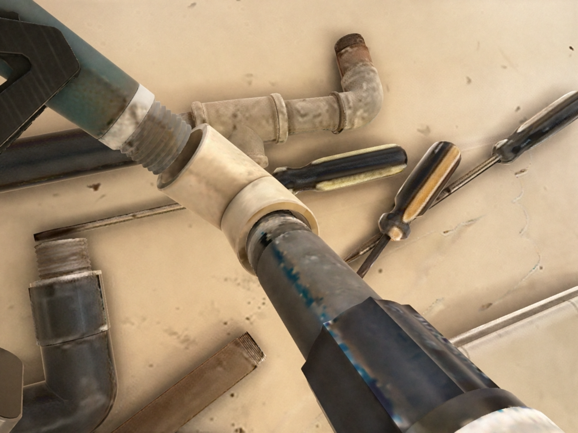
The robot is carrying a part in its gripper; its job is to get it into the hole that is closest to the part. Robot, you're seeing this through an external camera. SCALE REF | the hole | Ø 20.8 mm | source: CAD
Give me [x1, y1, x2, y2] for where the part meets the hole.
[70, 30, 250, 210]
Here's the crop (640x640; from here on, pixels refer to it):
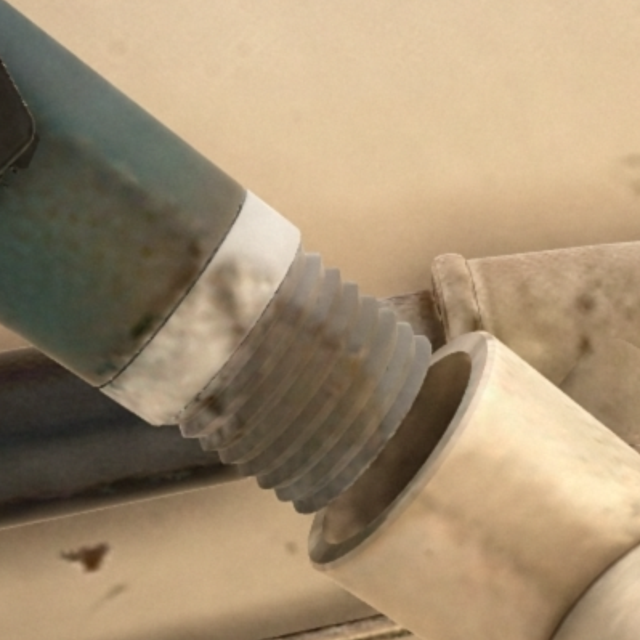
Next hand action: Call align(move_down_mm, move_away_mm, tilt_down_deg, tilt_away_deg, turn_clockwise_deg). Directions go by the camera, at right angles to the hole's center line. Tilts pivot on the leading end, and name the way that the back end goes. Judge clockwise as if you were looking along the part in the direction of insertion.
align(-0.2, 0.0, 0, 1, 0)
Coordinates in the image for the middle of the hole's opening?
(395, 445)
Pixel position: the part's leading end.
(364, 425)
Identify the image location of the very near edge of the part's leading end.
(388, 443)
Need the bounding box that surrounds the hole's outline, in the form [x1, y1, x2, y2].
[324, 354, 468, 539]
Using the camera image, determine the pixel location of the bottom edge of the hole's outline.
(327, 537)
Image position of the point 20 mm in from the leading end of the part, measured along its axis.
(169, 286)
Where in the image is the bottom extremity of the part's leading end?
(299, 513)
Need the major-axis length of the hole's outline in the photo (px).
226
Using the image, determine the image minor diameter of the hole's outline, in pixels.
60
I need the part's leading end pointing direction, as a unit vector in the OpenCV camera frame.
[0.68, 0.51, 0.53]
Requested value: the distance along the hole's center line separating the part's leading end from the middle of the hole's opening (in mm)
3.4
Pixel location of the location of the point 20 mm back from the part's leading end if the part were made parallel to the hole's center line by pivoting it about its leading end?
(170, 285)
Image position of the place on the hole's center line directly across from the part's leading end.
(365, 423)
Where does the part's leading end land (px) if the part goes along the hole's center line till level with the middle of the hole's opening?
(394, 447)
